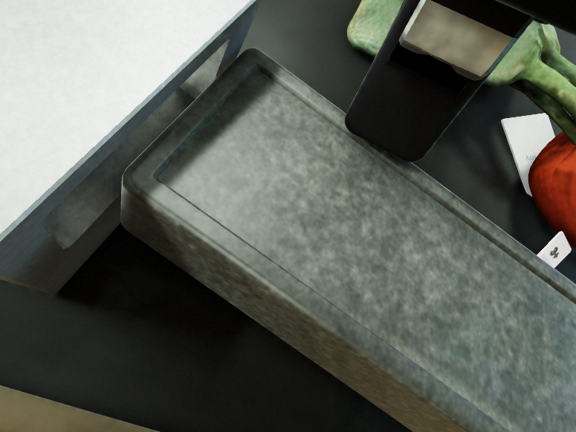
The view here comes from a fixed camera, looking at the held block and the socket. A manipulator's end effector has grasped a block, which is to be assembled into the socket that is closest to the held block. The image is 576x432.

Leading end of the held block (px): (184, 131)
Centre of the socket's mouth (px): (146, 146)
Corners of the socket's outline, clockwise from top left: (39, 222), (230, 36), (204, 104), (65, 251)
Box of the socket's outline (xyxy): [39, 36, 230, 251]
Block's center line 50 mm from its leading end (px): (337, 242)
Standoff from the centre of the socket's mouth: 2.4 mm
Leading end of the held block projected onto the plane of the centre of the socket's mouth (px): (176, 125)
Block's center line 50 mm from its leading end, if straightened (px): (331, 246)
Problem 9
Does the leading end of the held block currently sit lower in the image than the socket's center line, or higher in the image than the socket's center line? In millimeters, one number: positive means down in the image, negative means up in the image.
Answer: -8.4
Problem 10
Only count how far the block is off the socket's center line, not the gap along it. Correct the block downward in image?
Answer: Yes
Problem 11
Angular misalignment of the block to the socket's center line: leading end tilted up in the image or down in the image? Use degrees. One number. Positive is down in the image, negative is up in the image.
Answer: 2
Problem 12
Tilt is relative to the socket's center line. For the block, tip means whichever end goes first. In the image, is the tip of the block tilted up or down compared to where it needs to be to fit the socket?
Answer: down
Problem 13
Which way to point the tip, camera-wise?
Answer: Toward the camera.
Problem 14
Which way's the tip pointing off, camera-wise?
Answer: Away from the camera.
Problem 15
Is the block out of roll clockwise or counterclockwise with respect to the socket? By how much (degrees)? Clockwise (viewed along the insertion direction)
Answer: Clockwise, 5°
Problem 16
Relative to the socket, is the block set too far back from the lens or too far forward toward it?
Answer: Too far back from the lens, 12.0 mm.
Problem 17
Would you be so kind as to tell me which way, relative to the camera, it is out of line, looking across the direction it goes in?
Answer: Away from the camera
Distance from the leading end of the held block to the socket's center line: 14.6 mm
